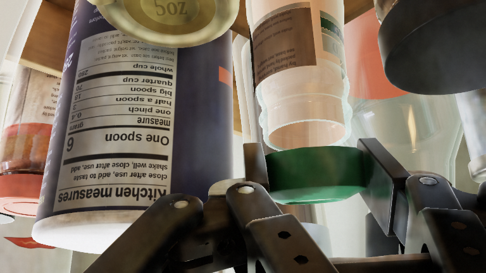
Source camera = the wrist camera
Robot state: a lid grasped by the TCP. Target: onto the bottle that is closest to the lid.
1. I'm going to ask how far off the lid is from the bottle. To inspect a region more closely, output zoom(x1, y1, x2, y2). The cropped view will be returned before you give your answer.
zoom(240, 80, 390, 230)
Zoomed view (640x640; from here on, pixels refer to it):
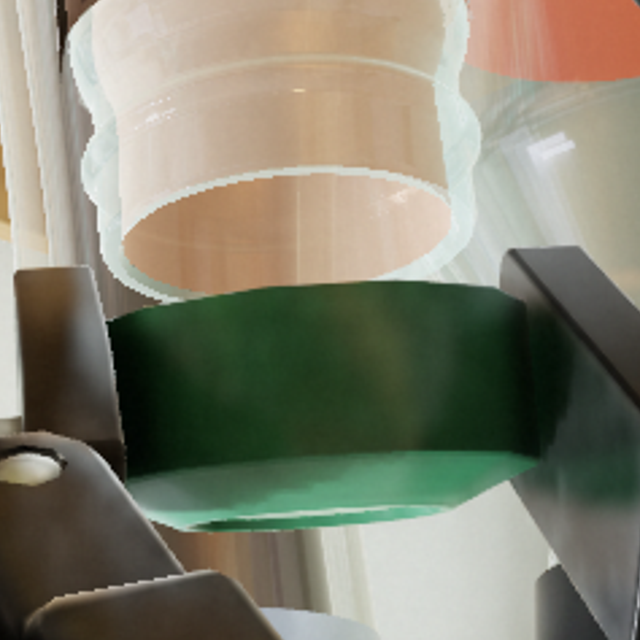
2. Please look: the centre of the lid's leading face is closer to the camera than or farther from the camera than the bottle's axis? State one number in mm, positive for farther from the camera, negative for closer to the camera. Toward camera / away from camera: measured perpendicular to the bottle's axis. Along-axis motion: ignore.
0
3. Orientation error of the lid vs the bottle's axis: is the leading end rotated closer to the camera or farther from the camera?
closer
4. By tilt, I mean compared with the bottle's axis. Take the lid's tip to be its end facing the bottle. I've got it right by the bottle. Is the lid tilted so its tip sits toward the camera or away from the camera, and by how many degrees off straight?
Tip toward the camera, 10°
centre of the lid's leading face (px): (295, 327)
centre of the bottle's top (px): (286, 246)
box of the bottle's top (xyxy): [100, 166, 477, 313]
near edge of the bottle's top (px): (278, 167)
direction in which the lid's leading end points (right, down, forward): [-0.06, -0.97, 0.23]
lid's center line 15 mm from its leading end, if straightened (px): (309, 486)
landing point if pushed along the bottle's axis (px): (287, 247)
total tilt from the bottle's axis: 10 deg
